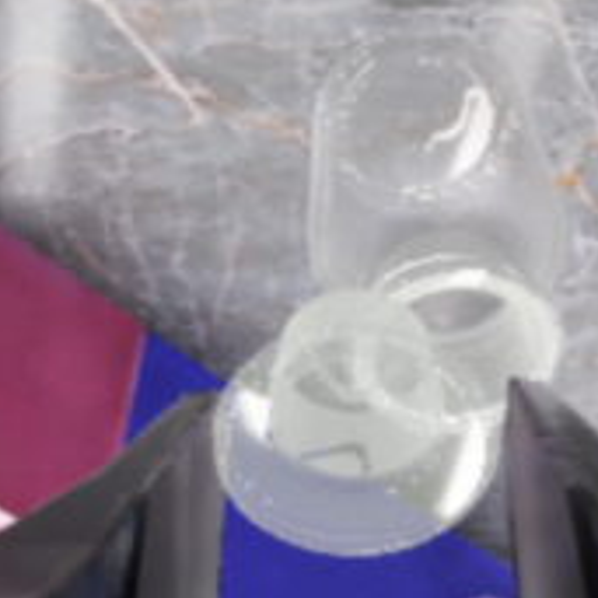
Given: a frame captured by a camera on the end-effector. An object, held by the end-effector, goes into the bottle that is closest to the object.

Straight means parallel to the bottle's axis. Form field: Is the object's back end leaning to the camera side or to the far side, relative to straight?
The back end leans 4° to the camera side.
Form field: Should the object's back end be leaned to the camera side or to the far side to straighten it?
The back end should be leaned 4° to the far side.
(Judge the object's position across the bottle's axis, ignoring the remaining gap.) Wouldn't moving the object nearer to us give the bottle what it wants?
No
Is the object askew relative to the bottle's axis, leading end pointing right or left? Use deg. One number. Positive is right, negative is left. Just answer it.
1
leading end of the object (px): (355,353)
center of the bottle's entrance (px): (456,356)
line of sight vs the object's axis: 34°
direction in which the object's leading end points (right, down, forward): [-0.03, -0.54, 0.84]
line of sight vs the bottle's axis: 39°
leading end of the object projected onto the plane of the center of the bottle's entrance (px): (354,341)
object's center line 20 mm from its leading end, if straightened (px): (358,446)
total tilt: 4°
